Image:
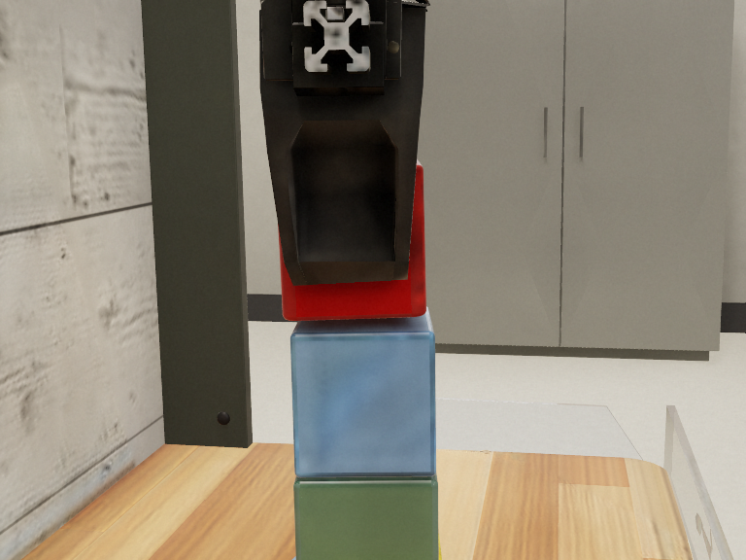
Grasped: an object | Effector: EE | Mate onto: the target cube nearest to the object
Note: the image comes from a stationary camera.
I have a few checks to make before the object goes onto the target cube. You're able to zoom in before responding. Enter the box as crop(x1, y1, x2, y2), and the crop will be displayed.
crop(220, 180, 500, 460)
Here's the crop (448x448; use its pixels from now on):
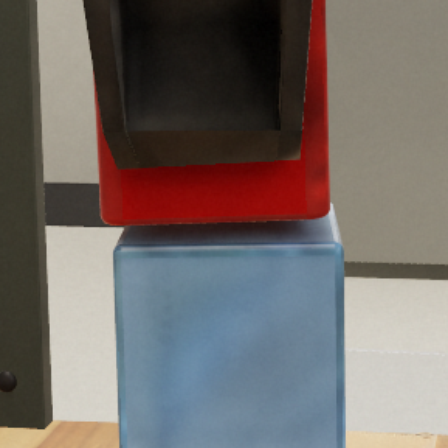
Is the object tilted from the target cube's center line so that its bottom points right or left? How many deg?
right, 1.0 deg
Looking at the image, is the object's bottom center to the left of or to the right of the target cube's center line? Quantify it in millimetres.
left, 1.7 mm
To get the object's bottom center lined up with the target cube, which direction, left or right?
right
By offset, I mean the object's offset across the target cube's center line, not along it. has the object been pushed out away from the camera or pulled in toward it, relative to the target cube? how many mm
pushed out away from the camera, 1.9 mm
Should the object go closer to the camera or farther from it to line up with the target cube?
Closer
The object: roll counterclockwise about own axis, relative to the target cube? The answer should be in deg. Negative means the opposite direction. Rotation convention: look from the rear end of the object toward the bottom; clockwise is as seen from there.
+0.7
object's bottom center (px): (217, 199)
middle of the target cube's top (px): (230, 221)
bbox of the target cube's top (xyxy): [110, 199, 345, 246]
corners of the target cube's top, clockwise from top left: (132, 201), (335, 199), (345, 244), (110, 246)
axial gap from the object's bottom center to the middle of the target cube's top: 2.7 mm
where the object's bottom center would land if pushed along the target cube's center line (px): (218, 218)
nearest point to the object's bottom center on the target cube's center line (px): (230, 201)
